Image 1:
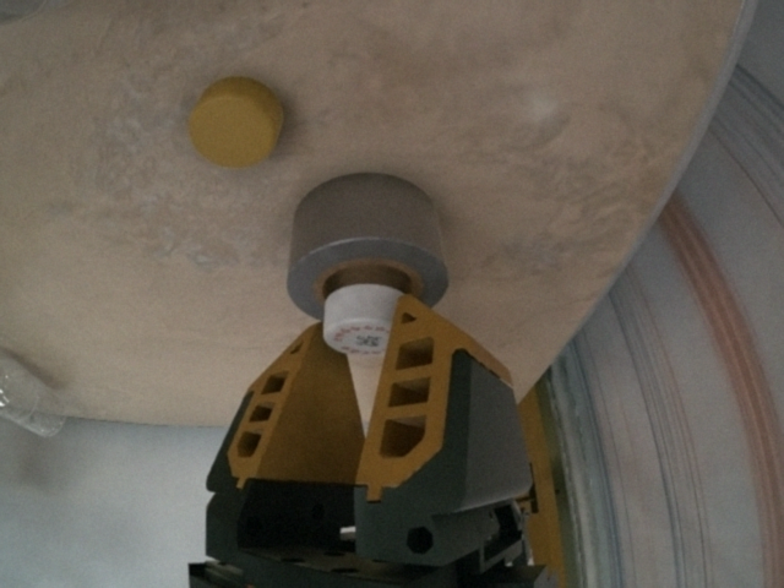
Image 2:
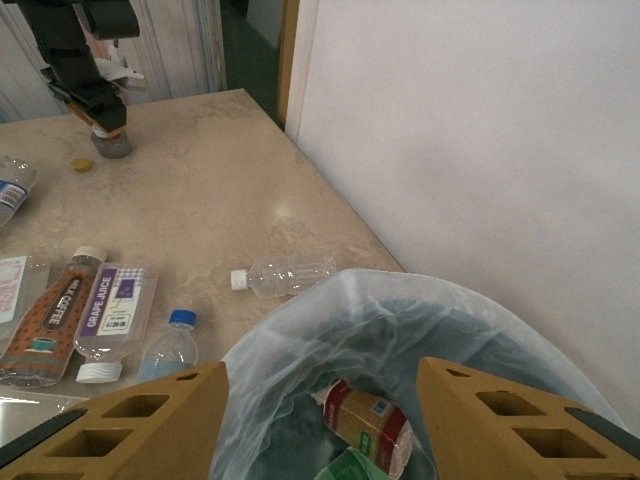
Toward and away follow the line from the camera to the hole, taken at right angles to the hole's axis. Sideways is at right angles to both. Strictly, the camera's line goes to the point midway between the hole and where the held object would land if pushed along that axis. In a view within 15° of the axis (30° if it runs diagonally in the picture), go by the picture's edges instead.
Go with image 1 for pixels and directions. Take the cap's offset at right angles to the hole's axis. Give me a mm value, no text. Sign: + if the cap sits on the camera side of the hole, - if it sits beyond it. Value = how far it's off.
3.6

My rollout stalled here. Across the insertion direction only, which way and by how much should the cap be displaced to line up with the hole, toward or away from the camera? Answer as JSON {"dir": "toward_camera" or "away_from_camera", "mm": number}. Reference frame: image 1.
{"dir": "away_from_camera", "mm": 3.6}

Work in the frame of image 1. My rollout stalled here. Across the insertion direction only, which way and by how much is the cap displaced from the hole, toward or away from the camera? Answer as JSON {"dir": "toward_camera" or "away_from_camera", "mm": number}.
{"dir": "toward_camera", "mm": 3.6}

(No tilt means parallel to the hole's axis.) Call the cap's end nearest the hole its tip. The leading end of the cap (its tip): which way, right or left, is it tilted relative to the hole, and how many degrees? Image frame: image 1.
Right, 4.2°
